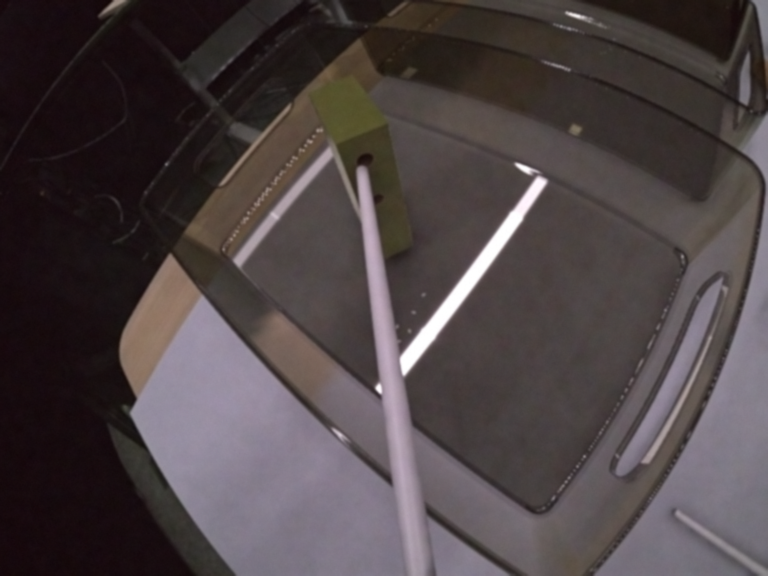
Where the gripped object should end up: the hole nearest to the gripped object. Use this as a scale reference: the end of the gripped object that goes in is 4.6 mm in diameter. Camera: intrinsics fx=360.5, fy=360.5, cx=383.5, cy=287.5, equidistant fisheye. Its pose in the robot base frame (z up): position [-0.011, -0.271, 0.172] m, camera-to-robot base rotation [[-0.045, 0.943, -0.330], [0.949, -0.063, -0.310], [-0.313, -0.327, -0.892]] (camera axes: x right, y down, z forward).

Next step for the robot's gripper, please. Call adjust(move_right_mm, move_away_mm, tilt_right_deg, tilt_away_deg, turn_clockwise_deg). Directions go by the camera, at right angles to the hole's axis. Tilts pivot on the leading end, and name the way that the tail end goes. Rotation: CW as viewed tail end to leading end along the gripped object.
adjust(2.6, -1.6, 12, 10, 0)
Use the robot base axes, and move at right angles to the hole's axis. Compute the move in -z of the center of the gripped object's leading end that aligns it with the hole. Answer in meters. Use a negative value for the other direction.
-0.0016
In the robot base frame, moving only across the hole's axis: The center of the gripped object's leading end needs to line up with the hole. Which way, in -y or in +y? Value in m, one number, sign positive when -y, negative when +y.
-0.0023
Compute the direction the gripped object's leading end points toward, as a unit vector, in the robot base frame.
[-0.96, -0.24, -0.18]
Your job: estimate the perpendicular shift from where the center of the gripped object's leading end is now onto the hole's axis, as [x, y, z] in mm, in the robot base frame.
[-1.1, 2.3, 1.6]
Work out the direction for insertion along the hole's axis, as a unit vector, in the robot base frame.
[-0.90, -0.44, 0.00]
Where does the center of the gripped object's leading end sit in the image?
(361, 168)
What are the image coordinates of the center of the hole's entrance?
(365, 160)
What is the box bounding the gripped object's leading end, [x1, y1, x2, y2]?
[356, 164, 367, 173]
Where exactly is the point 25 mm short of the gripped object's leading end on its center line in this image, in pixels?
(368, 216)
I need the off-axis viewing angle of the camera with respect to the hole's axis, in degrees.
44.9
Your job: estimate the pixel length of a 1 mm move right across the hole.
2.8
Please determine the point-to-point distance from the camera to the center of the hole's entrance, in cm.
13.3 cm
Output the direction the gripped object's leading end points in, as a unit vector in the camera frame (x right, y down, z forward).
[-0.13, -0.83, 0.55]
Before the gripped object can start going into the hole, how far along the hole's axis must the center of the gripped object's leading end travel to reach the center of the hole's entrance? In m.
0.0015 m
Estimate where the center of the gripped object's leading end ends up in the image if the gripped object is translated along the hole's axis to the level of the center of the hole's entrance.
(360, 166)
